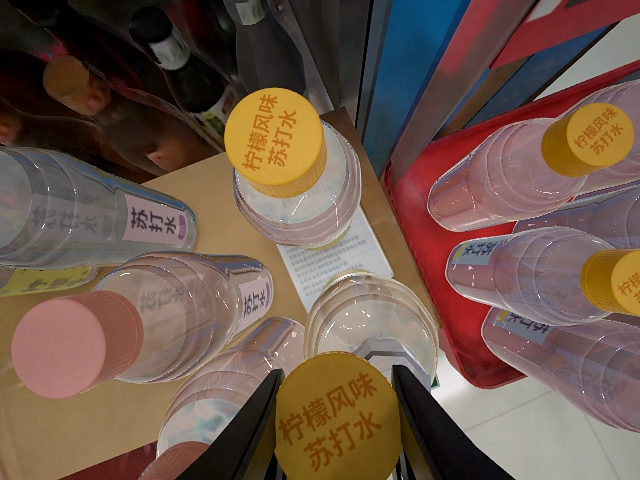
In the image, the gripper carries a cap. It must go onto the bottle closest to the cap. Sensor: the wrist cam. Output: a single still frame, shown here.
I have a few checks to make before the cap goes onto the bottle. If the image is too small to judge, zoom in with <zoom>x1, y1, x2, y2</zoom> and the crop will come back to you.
<zoom>150, 140, 490, 480</zoom>
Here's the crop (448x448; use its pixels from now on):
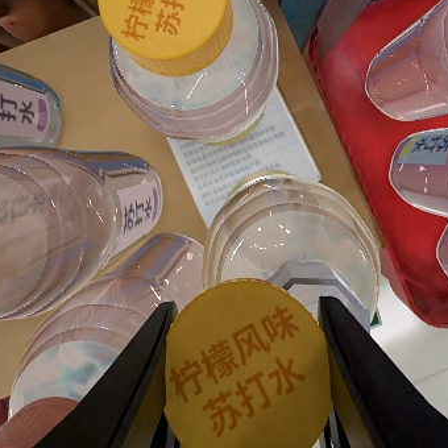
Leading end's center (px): (246, 357)
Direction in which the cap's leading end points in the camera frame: [0.06, 0.33, 0.94]
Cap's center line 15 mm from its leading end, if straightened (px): (246, 395)
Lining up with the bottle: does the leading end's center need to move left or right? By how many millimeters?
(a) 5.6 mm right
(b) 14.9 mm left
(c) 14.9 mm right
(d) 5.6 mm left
c
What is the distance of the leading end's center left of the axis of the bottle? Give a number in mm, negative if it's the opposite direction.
+14.9
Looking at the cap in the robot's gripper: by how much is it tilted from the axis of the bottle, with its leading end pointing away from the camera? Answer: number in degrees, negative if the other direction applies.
+15.8
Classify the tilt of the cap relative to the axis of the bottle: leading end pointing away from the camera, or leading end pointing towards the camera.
Away
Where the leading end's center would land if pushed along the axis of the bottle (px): (246, 346)
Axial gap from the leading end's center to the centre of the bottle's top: 5.3 mm
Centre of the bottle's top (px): (314, 334)
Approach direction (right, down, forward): [0.06, 0.05, 1.00]
